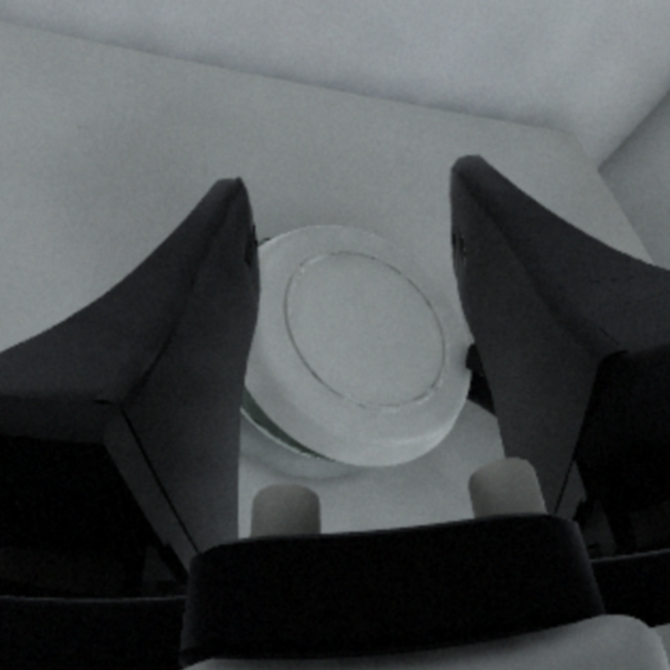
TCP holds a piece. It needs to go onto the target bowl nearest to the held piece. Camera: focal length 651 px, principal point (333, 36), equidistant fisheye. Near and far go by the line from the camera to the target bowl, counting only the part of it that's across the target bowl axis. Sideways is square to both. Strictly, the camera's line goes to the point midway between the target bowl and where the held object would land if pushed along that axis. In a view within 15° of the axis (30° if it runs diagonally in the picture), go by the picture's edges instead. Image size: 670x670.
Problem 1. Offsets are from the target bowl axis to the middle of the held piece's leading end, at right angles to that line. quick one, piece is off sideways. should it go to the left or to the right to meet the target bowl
to the left
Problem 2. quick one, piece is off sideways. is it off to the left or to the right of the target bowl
to the right
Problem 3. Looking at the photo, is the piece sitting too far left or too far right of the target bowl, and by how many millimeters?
Too far right, 9.4 mm
